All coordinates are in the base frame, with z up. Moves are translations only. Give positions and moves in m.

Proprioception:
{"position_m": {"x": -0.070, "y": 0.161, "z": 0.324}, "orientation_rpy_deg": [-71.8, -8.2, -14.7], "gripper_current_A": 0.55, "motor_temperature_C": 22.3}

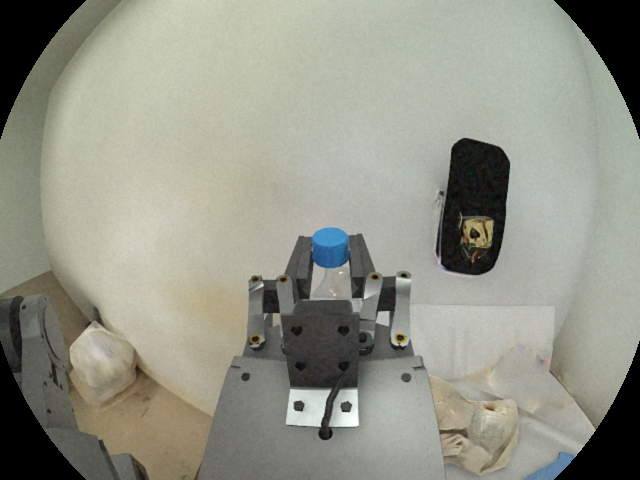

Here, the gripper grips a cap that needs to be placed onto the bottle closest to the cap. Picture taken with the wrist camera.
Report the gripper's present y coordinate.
0.161 m

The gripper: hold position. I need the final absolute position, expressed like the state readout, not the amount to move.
{"x": -0.070, "y": 0.161, "z": 0.324}
